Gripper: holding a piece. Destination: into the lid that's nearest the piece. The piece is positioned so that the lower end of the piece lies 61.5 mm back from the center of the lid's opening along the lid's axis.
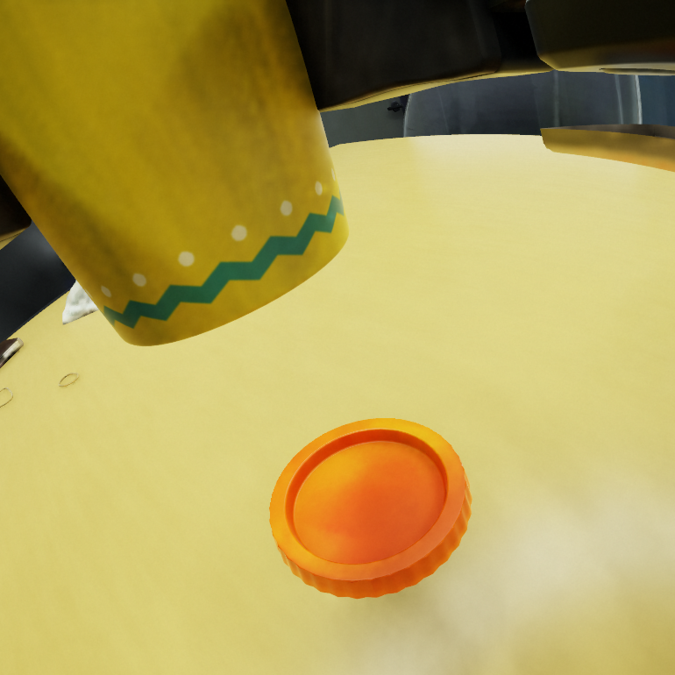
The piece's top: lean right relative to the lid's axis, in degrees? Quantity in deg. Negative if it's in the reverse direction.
-1
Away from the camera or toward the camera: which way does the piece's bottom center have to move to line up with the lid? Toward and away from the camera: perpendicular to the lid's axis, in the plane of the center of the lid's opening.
Away
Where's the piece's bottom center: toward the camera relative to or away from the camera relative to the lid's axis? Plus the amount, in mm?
Toward, 7.3 mm
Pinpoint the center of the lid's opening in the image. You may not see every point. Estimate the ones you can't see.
[363, 489]
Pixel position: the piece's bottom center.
[229, 271]
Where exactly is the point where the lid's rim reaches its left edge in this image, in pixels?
[286, 521]
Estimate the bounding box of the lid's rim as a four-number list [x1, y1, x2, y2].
[285, 429, 445, 561]
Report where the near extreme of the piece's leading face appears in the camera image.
[242, 319]
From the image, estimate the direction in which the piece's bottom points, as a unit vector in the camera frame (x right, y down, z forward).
[0.31, 0.66, 0.68]
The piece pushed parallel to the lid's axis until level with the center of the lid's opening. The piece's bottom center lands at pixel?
[346, 522]
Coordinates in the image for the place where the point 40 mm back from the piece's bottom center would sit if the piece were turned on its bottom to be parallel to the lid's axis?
[112, 10]
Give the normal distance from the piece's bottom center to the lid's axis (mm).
9.8 mm
